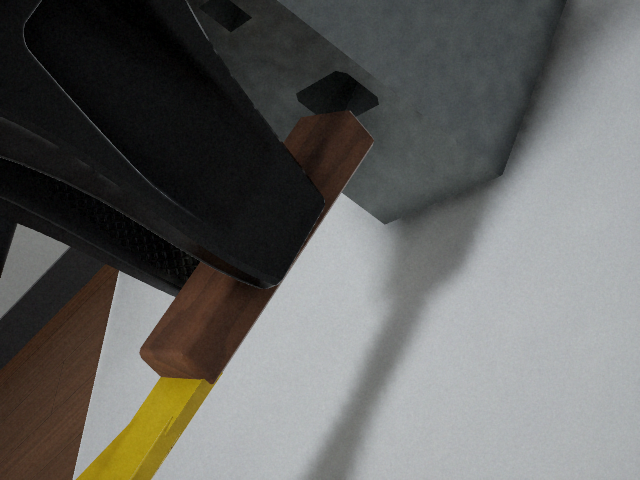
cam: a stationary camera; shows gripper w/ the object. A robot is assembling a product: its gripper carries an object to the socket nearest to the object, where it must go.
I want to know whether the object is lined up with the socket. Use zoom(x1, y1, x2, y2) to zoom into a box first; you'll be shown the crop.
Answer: zoom(130, 0, 470, 340)
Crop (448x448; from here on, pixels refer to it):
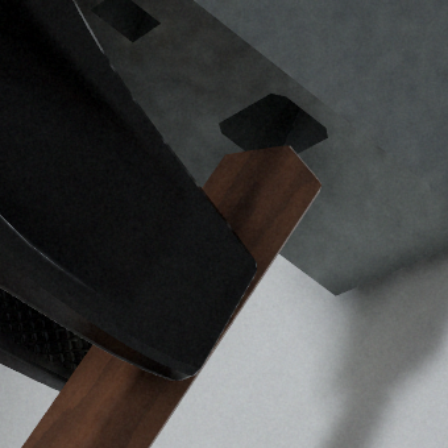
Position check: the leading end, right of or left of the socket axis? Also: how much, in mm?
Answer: right, 2.8 mm
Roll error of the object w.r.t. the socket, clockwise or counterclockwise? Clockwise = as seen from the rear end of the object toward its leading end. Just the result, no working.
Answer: clockwise
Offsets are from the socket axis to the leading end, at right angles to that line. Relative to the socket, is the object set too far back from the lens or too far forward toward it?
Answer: Too far forward toward the lens, 1.5 mm.
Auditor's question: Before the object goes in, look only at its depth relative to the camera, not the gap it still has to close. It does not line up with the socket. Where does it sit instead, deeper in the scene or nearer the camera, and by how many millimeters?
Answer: Nearer the camera, 1.5 mm
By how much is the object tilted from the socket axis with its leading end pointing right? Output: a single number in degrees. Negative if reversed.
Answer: 9
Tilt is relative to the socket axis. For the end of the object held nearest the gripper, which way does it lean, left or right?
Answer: left
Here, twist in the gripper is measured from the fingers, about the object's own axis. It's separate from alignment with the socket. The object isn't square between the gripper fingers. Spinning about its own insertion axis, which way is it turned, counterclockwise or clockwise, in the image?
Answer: clockwise
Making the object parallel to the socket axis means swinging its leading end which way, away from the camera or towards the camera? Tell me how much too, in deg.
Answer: away, 4 degrees
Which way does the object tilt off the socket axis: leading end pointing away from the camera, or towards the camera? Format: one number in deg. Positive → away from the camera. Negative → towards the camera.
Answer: -4
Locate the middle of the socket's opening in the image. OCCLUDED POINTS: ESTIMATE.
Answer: (272, 130)
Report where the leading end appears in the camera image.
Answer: (276, 166)
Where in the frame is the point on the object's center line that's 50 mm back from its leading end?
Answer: (102, 422)
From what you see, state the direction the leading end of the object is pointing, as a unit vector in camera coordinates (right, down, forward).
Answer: [0.50, -0.75, 0.43]
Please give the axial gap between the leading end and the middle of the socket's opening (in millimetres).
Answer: 6.7 mm
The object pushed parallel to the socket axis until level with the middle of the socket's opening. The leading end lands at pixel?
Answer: (291, 132)
